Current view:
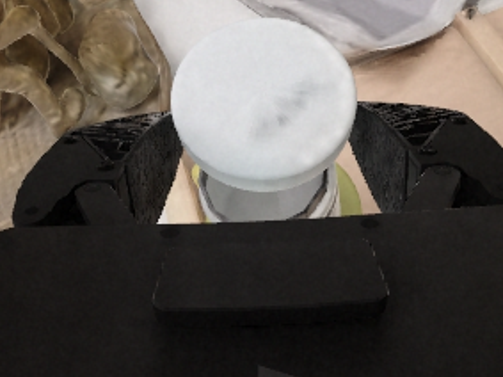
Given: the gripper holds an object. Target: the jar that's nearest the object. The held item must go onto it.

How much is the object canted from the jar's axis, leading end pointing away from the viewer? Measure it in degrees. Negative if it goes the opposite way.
7
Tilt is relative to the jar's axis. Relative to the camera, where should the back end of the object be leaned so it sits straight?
Away from the camera
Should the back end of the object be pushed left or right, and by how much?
Left, 7°
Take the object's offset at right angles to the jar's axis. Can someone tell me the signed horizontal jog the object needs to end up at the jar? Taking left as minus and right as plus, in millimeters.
-8.4 mm
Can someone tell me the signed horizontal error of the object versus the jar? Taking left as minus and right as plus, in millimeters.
+8.4 mm
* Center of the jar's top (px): (261, 167)
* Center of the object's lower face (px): (264, 106)
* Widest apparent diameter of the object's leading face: 178 px
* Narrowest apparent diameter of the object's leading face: 157 px
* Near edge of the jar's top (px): (282, 226)
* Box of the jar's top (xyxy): [198, 112, 327, 229]
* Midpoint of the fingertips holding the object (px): (264, 116)
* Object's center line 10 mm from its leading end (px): (263, 91)
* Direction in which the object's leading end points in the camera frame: [0.04, 0.51, 0.86]
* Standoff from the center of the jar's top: 39.3 mm
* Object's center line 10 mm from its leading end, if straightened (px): (258, 89)
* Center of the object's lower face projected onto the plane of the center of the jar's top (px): (281, 159)
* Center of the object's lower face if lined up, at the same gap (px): (240, 115)
